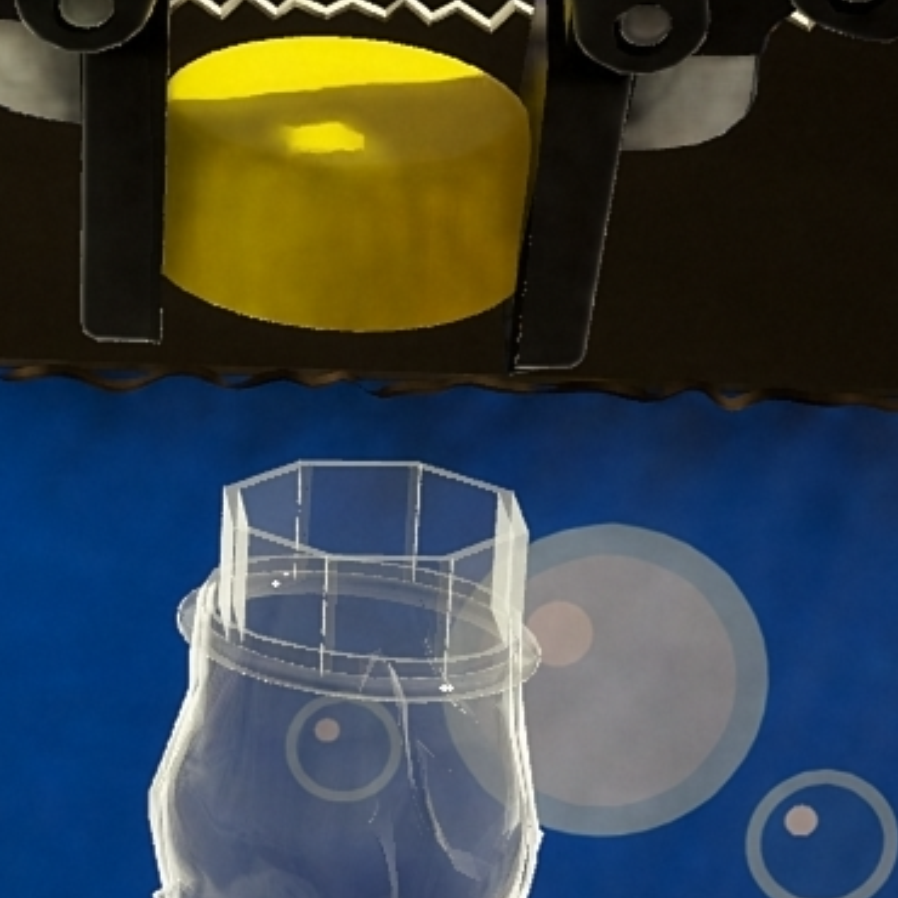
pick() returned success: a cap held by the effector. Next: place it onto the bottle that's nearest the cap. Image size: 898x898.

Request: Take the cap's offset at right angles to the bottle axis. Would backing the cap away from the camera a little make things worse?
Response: No

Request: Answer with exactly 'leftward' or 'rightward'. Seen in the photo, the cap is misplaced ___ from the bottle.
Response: leftward

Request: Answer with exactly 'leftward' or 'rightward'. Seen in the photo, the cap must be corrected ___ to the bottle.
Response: rightward

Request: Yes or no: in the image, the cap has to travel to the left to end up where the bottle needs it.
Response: No

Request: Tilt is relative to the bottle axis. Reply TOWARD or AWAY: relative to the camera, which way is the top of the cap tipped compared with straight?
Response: TOWARD
